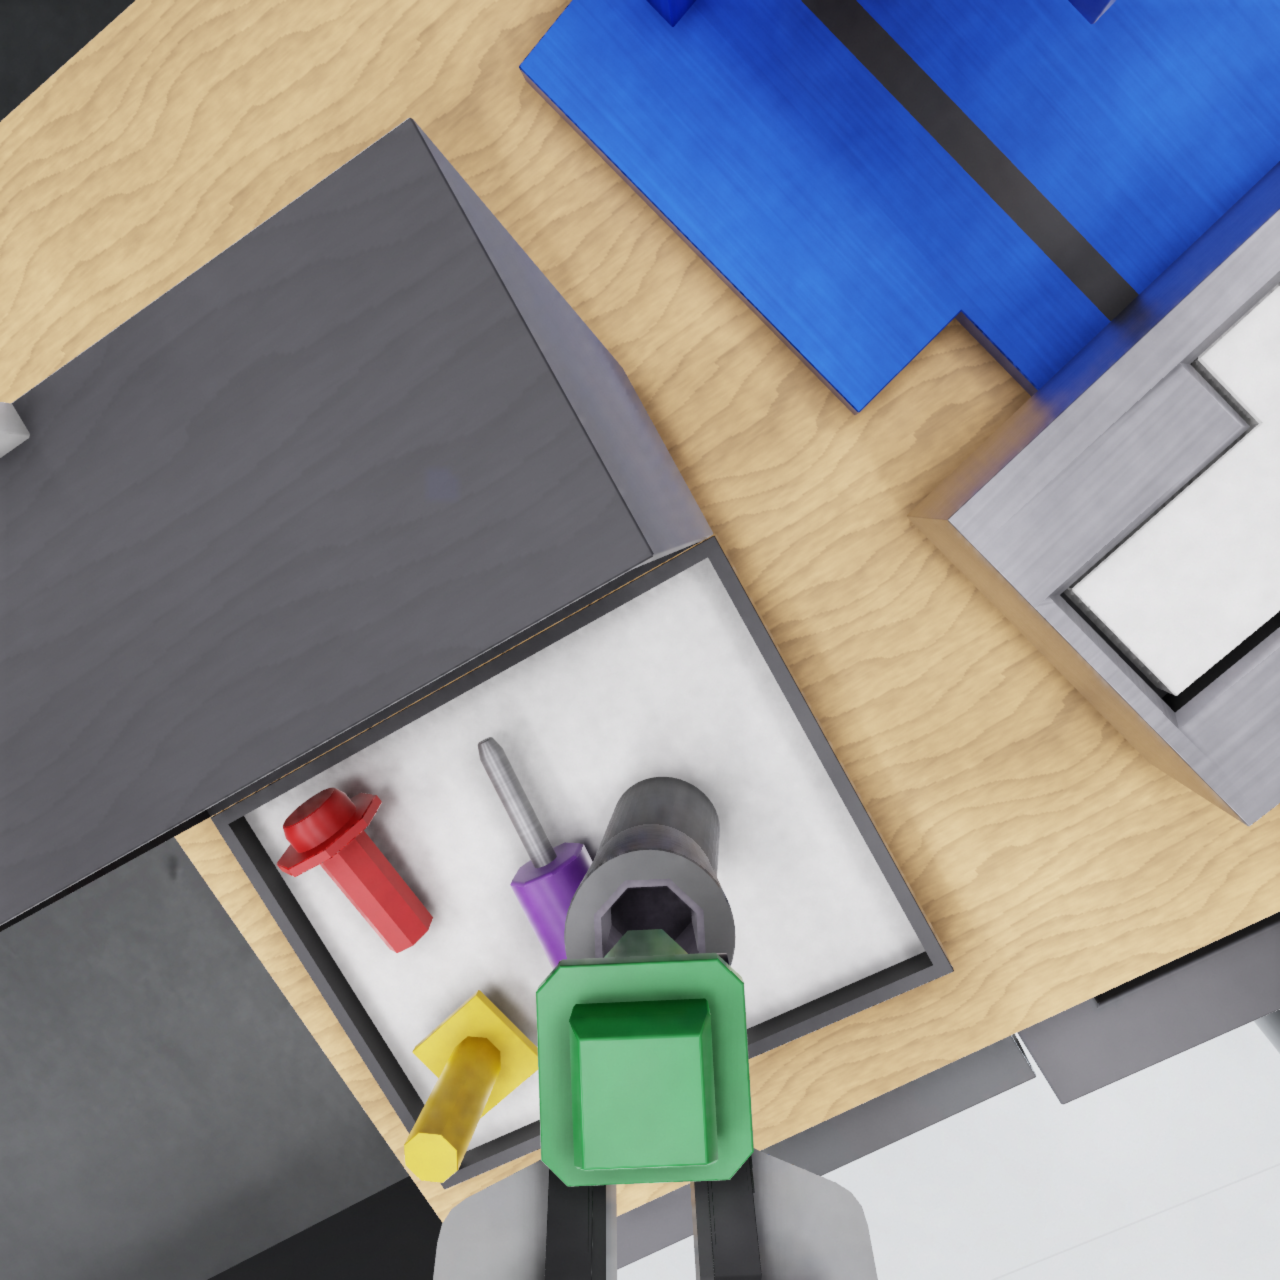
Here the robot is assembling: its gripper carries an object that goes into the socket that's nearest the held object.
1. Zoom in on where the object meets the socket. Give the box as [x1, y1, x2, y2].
[540, 800, 830, 1090]
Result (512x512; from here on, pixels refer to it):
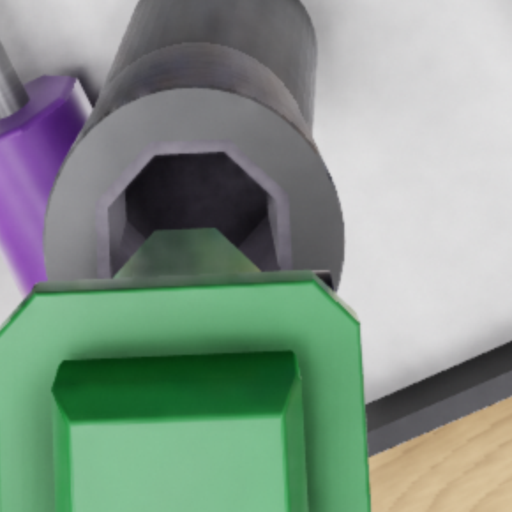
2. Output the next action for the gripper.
Move the object 3 mm toward the top of the picture. Then push it straight in.
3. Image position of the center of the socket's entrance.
[193, 240]
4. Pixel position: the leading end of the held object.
[188, 304]
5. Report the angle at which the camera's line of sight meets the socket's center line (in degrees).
12°
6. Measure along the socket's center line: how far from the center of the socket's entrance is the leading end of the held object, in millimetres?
Unclear when looking along the axis: probably 0 to 13 mm. A look from the side would help.
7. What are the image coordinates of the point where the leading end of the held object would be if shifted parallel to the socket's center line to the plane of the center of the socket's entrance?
[189, 275]
